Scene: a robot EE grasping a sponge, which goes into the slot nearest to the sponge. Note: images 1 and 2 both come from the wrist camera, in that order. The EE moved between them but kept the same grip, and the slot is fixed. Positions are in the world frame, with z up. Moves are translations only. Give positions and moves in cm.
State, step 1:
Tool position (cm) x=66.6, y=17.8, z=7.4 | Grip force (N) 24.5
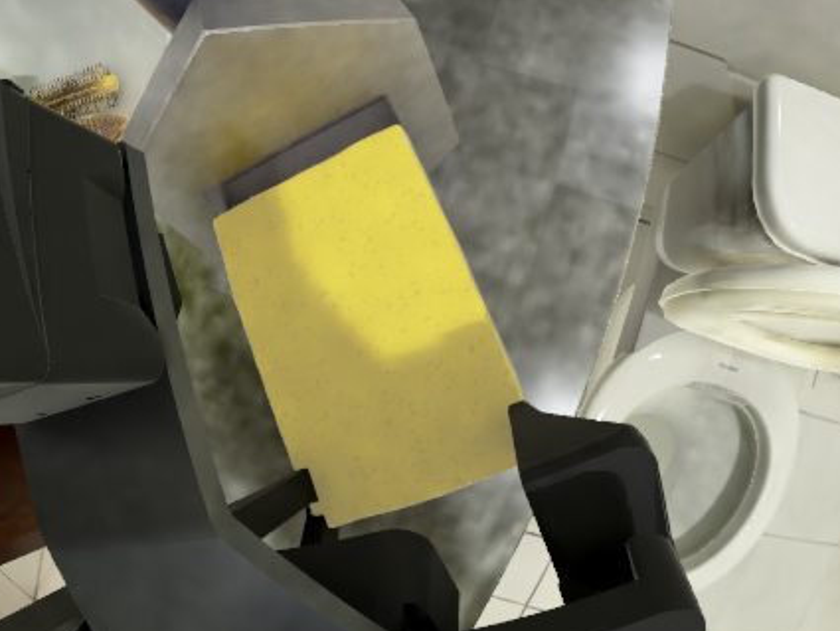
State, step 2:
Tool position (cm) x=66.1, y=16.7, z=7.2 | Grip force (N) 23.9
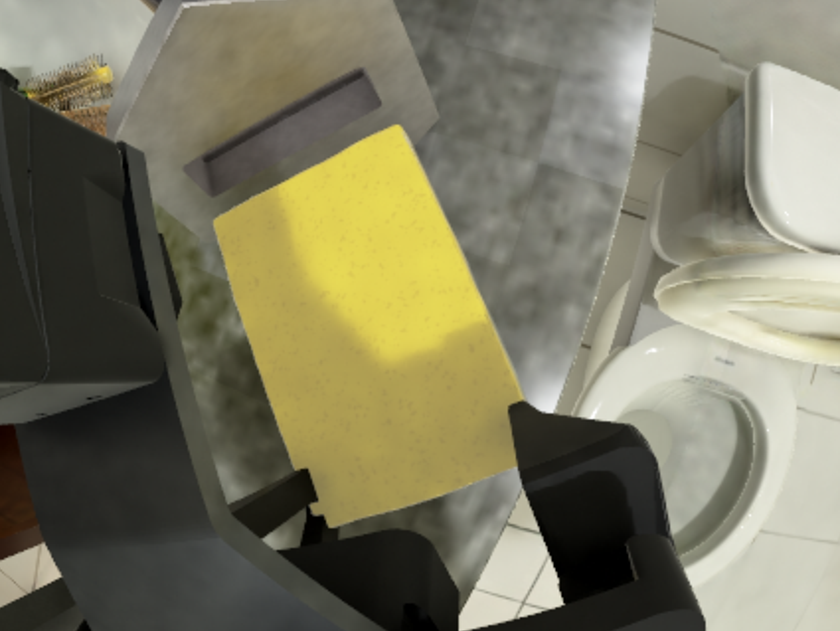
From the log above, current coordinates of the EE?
x=66.1, y=16.7, z=7.2
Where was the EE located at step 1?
x=66.6, y=17.8, z=7.4
